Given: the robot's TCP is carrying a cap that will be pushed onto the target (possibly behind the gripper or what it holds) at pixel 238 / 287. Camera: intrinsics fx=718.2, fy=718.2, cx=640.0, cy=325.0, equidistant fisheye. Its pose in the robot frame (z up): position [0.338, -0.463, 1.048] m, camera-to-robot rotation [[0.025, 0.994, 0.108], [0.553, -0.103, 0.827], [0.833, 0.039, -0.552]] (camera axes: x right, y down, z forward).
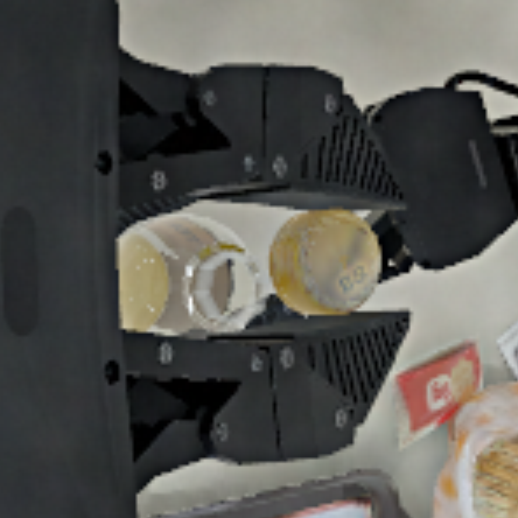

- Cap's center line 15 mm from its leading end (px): [339, 261]
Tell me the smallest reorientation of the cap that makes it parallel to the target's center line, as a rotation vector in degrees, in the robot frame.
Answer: [2, 0, 0]
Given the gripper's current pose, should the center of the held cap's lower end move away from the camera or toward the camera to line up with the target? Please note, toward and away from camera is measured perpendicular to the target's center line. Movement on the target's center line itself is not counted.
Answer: Toward
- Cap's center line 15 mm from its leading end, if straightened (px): [337, 261]
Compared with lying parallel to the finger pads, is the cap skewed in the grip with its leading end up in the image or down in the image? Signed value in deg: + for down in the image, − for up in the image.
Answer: -1
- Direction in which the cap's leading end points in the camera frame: [-0.85, -0.04, 0.52]
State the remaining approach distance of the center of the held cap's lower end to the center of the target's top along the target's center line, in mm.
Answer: Can't tell exactly at this size: about 39 to 66 mm. A closer look would settle it.
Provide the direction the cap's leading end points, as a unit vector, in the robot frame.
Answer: [-0.01, -0.04, -1.00]
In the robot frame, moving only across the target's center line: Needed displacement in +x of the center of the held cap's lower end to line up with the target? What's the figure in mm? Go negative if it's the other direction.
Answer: 7.0
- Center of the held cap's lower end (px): [311, 263]
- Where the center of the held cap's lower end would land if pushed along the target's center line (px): [252, 266]
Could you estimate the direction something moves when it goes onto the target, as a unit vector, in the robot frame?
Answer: [0.00, 0.00, -1.00]
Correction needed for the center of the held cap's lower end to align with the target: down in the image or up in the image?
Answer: Down
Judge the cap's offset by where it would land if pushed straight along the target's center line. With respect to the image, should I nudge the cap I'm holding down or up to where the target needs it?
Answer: down
